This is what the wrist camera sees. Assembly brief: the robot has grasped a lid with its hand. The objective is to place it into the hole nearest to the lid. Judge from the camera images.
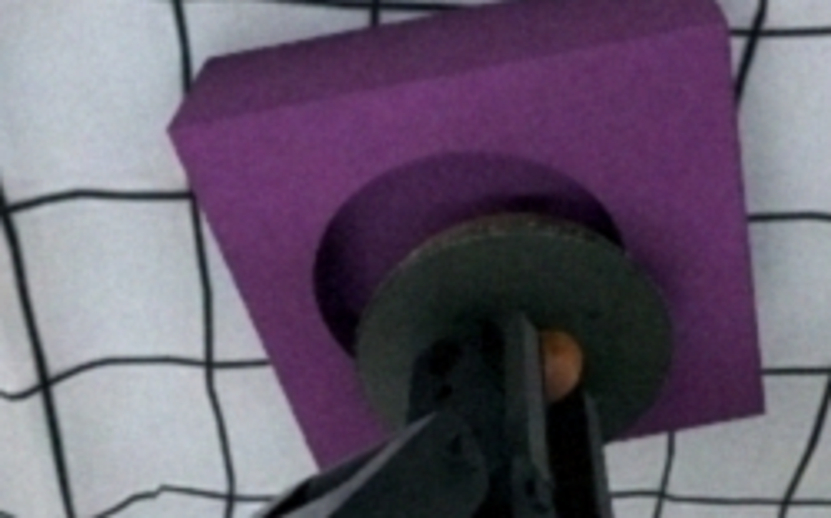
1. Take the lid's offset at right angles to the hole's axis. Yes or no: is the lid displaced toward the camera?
No

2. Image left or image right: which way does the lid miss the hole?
Image right
